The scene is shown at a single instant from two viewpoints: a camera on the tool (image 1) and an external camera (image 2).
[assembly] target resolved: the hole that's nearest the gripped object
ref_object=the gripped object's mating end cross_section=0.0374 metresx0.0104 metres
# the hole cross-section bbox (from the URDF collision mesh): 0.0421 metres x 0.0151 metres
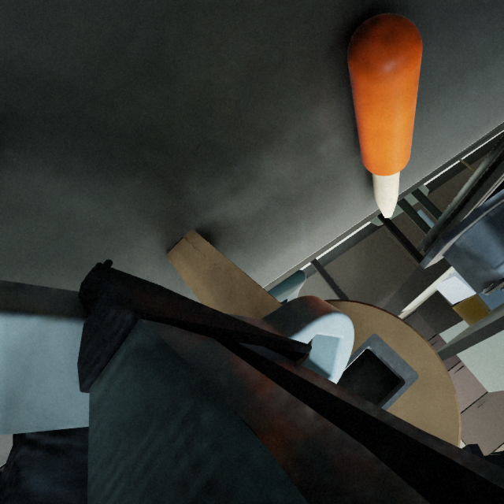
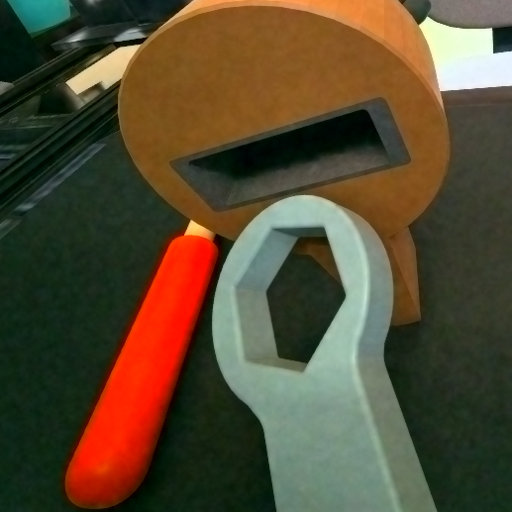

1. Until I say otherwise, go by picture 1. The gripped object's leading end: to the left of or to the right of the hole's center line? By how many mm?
Left, 2 mm

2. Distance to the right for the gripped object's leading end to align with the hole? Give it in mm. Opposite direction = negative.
2
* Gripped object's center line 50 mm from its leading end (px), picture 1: (219, 363)
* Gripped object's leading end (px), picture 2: (278, 214)
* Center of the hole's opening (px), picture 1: (338, 412)
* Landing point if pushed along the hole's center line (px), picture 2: (281, 204)
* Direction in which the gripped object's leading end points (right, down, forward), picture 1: [0.62, 0.20, 0.76]

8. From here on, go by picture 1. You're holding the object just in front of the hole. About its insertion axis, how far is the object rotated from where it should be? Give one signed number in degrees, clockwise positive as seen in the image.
-13°

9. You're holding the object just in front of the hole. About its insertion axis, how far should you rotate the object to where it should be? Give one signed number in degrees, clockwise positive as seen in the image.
+13°
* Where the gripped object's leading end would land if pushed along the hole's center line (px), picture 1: (330, 364)

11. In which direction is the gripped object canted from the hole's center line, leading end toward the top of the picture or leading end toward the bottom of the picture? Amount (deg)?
0°
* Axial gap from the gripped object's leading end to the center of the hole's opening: 3 mm
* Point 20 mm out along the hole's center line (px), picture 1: (335, 419)
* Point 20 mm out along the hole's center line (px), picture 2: (264, 240)
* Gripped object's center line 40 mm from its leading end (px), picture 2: (331, 415)

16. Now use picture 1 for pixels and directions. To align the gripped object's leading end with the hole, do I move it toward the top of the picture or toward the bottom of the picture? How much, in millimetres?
Down, 14 mm

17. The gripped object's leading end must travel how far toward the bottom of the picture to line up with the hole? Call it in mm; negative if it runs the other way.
14
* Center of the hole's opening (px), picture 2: (288, 162)
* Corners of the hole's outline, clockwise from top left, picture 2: (186, 162), (366, 107), (392, 162), (226, 205)
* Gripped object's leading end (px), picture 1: (329, 364)

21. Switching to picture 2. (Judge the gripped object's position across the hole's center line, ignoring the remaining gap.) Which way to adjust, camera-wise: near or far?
Near.

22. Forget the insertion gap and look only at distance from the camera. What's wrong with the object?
Too far from the camera.
